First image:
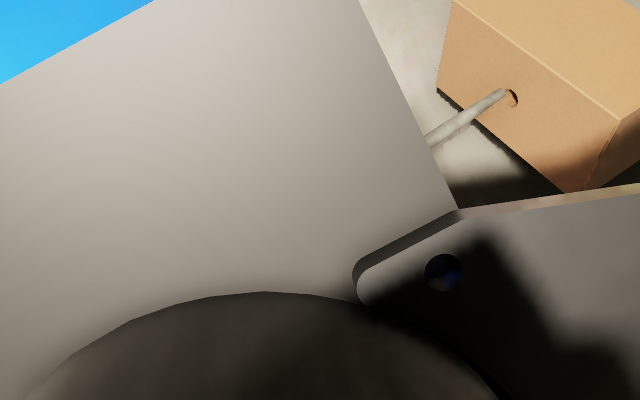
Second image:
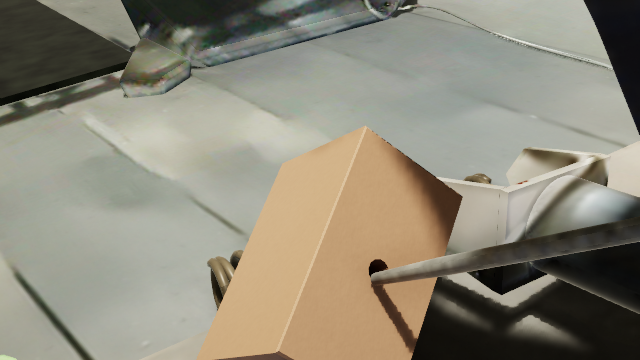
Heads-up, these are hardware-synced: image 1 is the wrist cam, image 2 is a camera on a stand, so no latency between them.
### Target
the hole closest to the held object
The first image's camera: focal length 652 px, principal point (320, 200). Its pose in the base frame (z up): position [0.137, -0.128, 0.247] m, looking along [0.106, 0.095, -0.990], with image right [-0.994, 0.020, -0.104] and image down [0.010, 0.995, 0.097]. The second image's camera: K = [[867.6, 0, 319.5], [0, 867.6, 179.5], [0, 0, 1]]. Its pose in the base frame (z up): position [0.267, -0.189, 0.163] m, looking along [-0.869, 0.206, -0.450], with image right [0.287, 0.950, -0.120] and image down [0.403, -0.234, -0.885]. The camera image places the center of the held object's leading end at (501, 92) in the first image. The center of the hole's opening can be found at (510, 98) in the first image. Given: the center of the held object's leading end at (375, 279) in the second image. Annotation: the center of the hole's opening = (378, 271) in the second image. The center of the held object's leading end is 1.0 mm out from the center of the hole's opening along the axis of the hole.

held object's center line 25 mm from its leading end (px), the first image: (439, 133)
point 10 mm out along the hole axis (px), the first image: (485, 112)
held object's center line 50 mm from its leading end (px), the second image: (547, 246)
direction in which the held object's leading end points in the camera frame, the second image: [-0.61, 0.21, 0.76]
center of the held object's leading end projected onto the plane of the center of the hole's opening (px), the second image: (372, 279)
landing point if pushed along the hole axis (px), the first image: (504, 91)

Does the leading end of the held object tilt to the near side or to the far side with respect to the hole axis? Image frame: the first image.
near side

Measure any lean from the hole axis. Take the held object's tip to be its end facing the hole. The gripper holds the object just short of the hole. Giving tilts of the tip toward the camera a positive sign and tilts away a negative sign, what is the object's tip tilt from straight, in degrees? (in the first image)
+2.2°

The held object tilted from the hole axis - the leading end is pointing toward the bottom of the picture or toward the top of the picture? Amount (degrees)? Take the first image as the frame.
up, 4.0 degrees

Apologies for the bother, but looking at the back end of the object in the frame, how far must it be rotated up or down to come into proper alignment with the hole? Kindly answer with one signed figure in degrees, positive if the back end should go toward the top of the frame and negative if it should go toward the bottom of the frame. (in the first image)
+4.0°

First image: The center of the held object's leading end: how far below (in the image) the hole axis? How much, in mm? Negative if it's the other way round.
-2.7
